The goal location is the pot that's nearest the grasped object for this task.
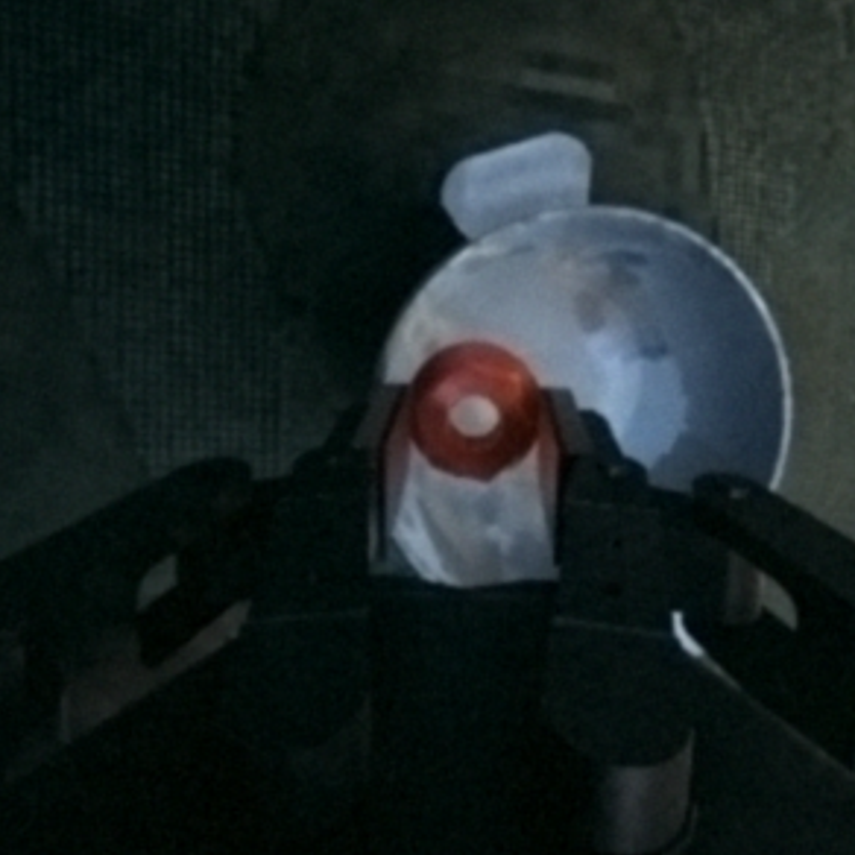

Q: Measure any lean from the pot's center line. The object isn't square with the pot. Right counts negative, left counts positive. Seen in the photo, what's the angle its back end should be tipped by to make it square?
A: -10°
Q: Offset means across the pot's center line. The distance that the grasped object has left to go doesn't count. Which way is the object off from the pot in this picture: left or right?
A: left
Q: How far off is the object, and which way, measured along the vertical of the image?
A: 9 mm toward the top
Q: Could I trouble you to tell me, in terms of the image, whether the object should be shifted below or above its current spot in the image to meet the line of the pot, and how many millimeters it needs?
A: Below, 9 mm
